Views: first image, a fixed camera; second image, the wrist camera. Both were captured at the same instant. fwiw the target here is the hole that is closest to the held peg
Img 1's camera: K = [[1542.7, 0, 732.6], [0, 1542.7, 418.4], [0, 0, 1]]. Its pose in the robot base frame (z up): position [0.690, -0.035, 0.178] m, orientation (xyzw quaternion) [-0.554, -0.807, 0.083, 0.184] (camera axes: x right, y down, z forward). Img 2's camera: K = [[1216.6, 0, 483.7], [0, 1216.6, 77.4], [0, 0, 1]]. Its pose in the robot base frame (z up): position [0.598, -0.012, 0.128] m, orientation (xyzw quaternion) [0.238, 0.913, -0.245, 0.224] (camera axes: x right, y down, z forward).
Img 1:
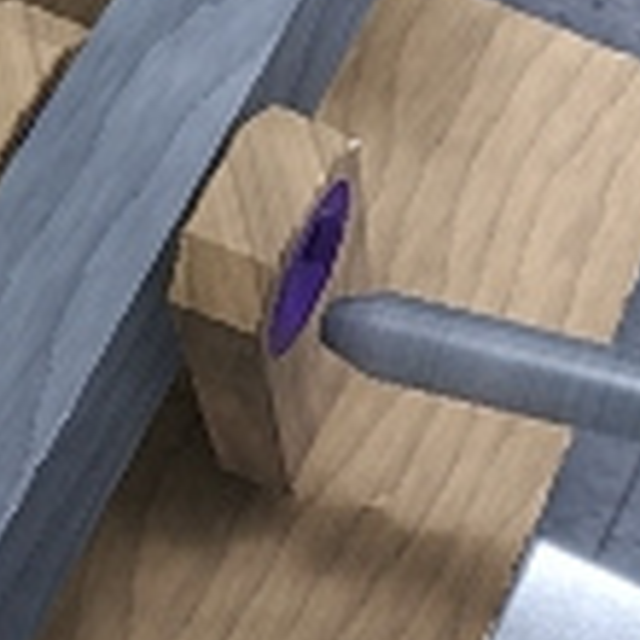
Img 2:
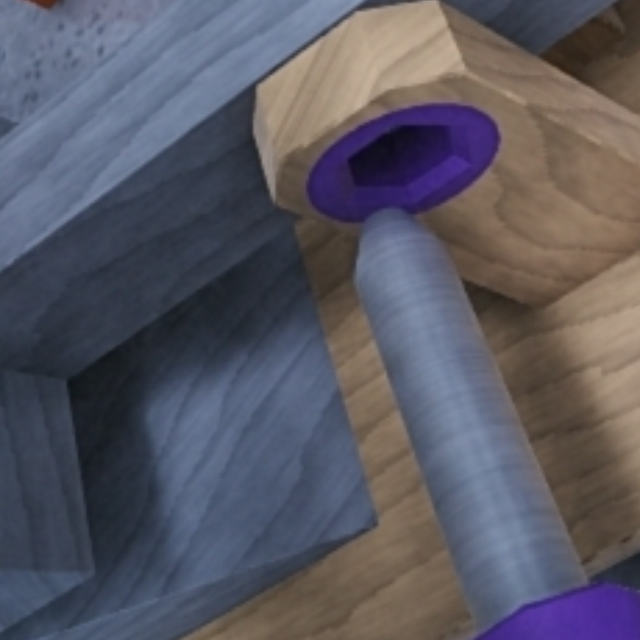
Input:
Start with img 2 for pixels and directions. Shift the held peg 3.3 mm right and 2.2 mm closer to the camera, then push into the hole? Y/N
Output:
No. Tilt the held peg's rear end 2° left and 9° farther from the camera, pivoting on its leading end. Then make that move, and guide it straight in.
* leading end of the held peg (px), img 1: [325, 321]
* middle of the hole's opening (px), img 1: [307, 268]
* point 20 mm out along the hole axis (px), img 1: [518, 352]
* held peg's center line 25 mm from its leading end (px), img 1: [601, 389]
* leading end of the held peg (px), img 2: [384, 222]
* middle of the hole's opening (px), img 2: [405, 163]
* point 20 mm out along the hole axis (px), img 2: [482, 377]
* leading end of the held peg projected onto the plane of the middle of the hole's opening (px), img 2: [373, 189]
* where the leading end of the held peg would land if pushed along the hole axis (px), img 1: [289, 306]
